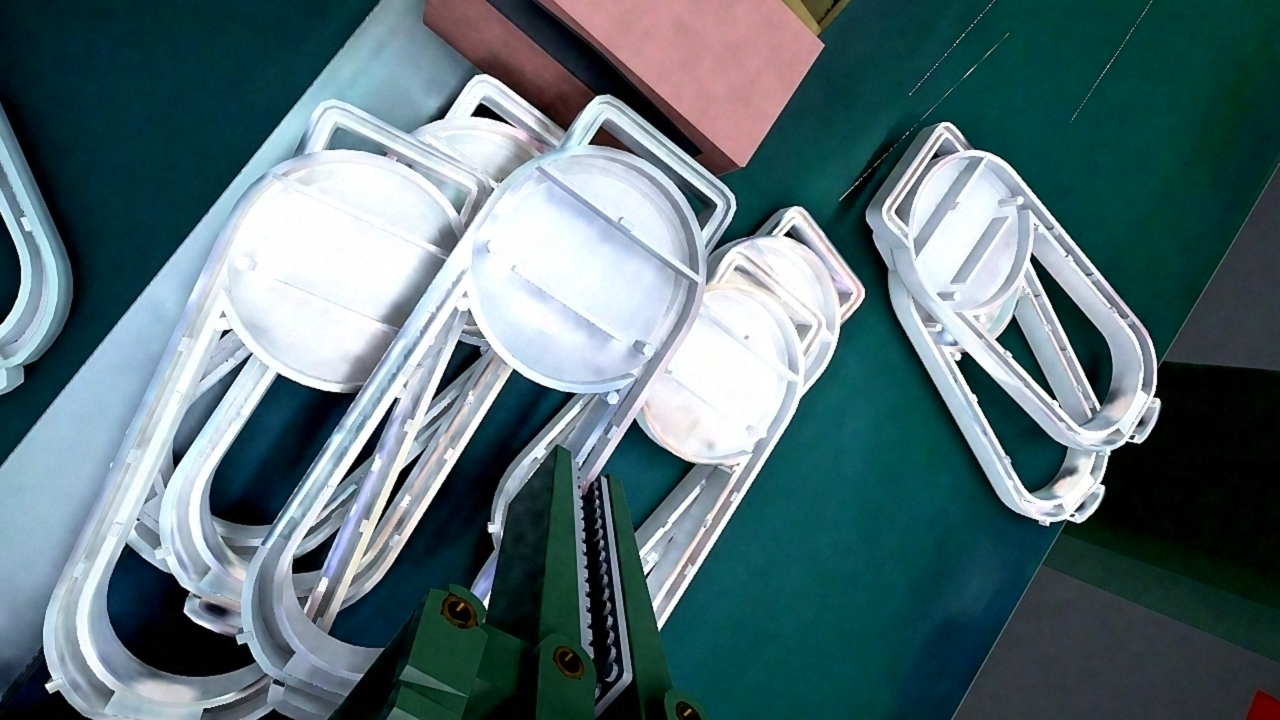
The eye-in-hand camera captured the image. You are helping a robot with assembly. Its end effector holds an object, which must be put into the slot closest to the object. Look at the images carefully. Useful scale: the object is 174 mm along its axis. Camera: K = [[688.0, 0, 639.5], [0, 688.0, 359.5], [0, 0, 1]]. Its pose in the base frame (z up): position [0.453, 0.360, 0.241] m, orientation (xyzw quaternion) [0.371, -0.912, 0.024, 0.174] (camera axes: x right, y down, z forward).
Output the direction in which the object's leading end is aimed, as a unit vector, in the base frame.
[0.20, -0.98, 0.08]

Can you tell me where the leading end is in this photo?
(669, 147)

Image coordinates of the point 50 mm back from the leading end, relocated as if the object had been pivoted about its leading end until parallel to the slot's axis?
(565, 300)

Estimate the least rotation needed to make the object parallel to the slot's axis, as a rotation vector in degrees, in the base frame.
[5, 1, -2]

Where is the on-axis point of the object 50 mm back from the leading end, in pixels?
(567, 304)

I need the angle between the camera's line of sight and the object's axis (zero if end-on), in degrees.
73 deg

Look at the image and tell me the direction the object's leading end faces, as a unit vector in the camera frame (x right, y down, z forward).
[0.54, -0.84, 0.03]

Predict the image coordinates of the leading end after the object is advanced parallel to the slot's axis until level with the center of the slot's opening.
(679, 132)

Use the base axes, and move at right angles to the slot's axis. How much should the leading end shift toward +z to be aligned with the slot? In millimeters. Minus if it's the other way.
-6.4

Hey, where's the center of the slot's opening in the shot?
(584, 62)

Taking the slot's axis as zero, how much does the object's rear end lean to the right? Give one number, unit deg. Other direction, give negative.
1

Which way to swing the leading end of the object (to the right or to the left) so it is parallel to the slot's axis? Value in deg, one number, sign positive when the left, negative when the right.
-1

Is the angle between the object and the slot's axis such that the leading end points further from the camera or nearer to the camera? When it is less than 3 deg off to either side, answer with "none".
Nearer

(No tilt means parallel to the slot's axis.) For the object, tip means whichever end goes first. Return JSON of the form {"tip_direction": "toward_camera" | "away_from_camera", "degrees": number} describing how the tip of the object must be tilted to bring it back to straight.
{"tip_direction": "away_from_camera", "degrees": 5}
